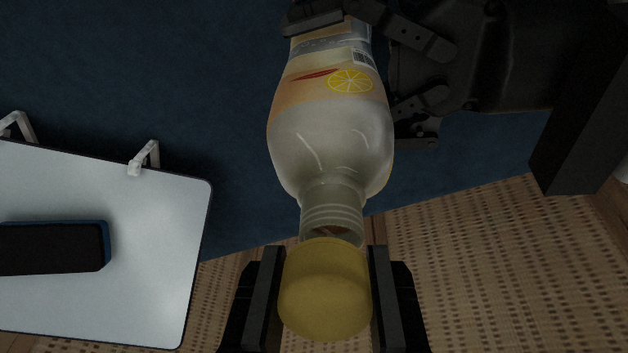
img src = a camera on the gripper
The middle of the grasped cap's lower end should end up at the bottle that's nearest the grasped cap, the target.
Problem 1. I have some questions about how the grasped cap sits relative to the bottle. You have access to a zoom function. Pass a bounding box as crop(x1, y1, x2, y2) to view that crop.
crop(240, 153, 440, 353)
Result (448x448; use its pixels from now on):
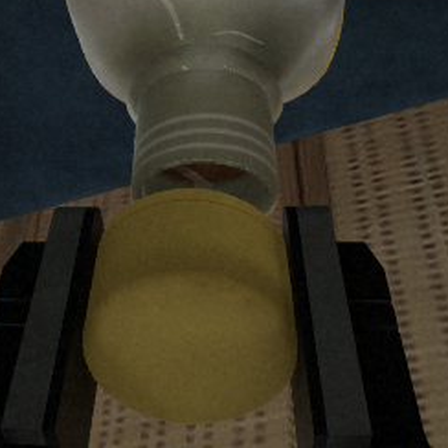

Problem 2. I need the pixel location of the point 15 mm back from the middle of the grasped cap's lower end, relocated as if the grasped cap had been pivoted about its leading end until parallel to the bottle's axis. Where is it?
[190, 356]

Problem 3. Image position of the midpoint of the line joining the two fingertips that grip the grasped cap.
[192, 273]

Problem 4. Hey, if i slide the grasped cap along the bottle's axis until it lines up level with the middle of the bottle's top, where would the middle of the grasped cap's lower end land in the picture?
[193, 193]

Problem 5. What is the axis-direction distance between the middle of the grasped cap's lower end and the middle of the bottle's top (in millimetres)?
12.9 mm

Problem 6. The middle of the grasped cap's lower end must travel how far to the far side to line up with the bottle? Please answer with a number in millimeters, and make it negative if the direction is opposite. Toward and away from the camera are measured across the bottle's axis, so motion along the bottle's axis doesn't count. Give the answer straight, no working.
1.8

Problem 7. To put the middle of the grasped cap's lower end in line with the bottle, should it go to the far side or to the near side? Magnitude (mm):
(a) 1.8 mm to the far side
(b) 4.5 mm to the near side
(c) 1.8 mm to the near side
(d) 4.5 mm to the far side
a

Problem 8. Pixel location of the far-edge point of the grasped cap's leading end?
[191, 329]

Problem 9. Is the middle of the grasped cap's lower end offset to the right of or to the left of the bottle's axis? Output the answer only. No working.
left

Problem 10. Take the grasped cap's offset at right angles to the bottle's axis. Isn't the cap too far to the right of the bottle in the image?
No

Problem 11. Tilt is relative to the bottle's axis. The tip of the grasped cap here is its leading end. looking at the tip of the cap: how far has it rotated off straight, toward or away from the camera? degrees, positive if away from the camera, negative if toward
+19°

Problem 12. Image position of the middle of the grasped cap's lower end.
[192, 262]

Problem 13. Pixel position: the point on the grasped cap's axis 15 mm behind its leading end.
[189, 337]

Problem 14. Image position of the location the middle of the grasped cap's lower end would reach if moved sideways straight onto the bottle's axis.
[203, 267]
